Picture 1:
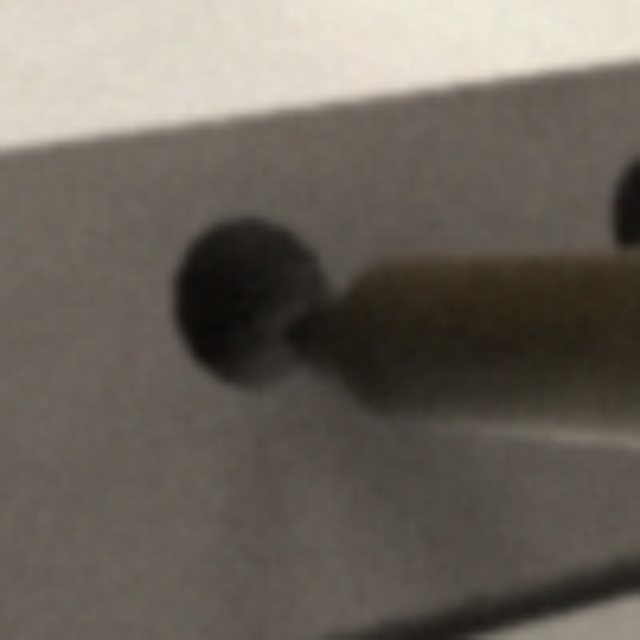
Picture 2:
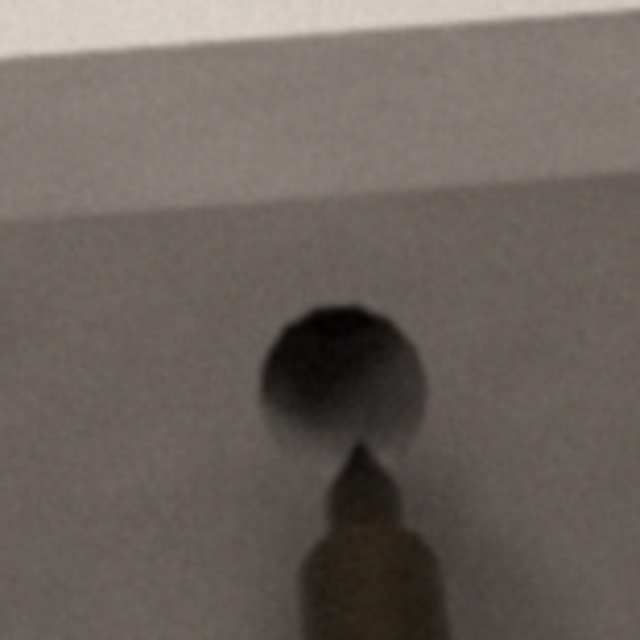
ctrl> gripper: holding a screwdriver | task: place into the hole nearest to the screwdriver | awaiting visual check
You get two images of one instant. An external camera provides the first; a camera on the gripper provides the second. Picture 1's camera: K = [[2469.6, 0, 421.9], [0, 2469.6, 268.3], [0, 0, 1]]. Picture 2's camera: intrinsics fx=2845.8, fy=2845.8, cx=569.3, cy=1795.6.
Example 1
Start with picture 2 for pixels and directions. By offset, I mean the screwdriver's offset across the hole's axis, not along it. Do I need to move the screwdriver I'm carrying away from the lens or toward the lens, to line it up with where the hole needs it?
I need to move it toward the lens.

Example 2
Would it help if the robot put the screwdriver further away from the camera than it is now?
No

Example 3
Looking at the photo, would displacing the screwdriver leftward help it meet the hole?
Yes

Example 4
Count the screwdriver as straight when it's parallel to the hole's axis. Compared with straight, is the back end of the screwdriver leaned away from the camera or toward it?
Away from the camera

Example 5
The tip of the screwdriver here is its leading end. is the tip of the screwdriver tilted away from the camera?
no
